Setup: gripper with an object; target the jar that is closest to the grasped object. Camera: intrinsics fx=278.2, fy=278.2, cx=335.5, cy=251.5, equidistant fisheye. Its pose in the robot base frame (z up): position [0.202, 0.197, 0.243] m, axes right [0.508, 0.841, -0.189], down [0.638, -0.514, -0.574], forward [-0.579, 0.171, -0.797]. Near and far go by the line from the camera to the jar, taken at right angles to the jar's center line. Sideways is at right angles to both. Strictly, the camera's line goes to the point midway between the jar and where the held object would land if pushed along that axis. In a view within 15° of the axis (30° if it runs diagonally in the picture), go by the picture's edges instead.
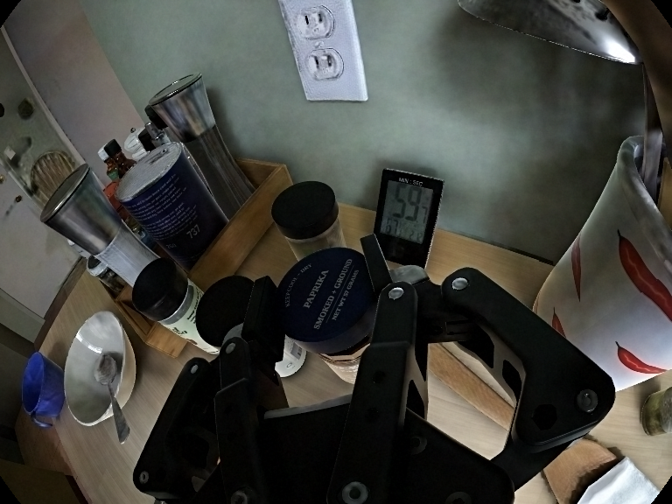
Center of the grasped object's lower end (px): (332, 304)
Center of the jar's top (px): (339, 317)
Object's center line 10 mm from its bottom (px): (323, 293)
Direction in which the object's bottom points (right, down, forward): [0.37, 0.64, 0.68]
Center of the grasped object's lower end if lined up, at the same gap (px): (331, 300)
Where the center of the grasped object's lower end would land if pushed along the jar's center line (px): (340, 321)
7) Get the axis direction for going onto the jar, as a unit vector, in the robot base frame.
[0.00, 0.00, -1.00]
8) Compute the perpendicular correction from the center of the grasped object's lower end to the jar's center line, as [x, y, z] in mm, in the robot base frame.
[-2.0, 0.9, 0.0]
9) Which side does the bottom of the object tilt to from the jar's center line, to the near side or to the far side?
Near side
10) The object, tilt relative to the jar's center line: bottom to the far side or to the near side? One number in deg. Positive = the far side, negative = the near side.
-11
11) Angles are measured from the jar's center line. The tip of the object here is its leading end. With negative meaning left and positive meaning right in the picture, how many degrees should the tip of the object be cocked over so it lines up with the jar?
-7°
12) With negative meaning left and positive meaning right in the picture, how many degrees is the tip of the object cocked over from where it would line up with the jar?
7°
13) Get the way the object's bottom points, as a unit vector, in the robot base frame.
[0.20, 0.10, -0.97]
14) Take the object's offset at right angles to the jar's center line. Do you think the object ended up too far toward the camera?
Yes
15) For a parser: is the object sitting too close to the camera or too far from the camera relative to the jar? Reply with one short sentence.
It is too close to the camera.
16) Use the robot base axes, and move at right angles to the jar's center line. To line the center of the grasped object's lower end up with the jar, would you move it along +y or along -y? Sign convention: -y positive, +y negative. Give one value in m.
-0.0009
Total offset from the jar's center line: 0.0022 m
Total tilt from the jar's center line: 13°
